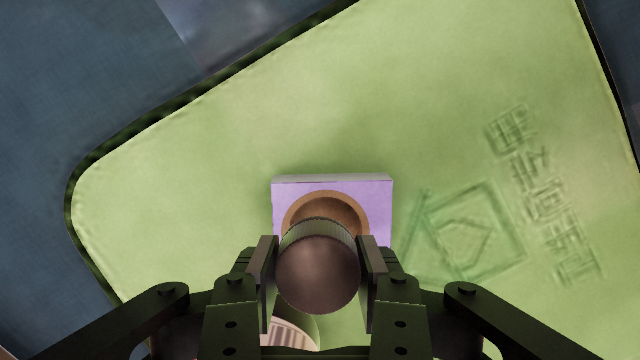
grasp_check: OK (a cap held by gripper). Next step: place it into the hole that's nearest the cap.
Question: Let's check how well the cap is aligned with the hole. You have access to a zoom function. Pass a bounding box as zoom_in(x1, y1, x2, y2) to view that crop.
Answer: zoom_in(240, 140, 410, 310)
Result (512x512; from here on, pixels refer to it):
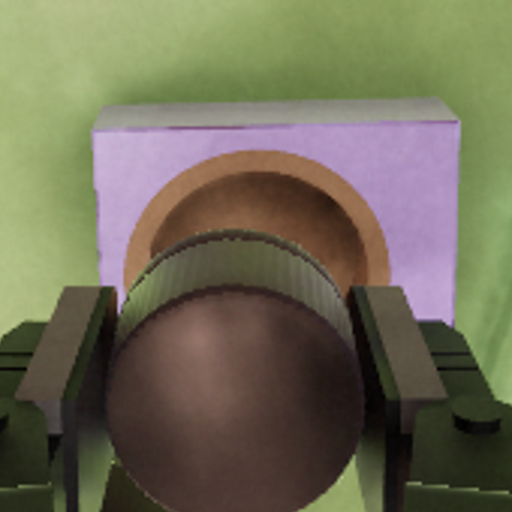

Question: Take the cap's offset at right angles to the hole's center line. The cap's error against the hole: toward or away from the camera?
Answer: Toward

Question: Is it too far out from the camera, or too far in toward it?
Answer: Too far in toward the camera, 4.6 mm.
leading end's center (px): (234, 337)
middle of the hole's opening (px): (257, 278)
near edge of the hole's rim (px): (250, 171)
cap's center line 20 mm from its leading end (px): (234, 403)
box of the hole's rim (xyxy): [146, 171, 368, 381]
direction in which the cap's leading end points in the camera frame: [0.00, -0.22, 0.98]
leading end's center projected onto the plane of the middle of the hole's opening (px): (231, 255)
